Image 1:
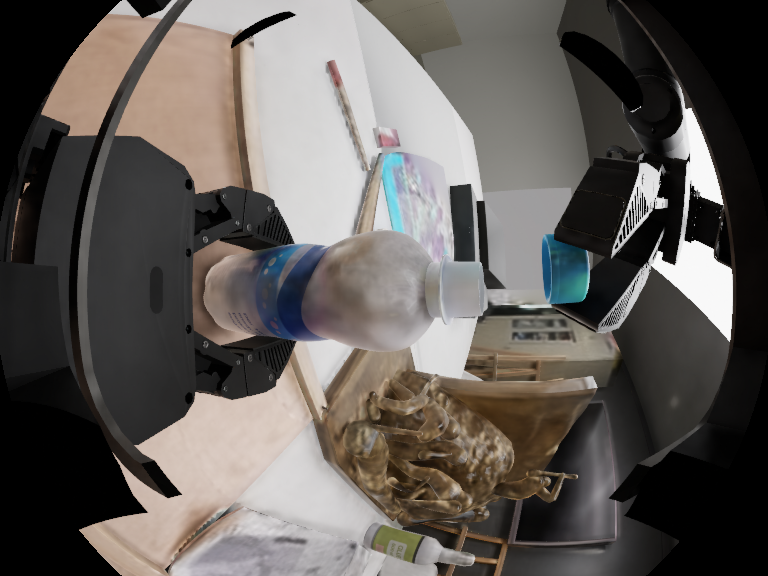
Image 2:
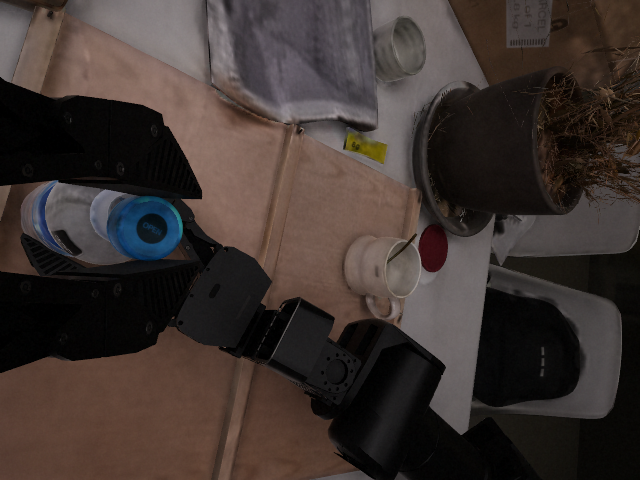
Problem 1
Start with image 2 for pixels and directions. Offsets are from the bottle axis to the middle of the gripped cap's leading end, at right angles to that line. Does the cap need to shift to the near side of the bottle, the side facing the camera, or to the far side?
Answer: far

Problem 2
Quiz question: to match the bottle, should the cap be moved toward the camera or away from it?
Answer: Away from it

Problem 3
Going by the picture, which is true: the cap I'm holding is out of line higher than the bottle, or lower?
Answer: lower

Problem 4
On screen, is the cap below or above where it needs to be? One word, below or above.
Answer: below

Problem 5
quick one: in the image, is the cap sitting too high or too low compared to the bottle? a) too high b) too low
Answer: b
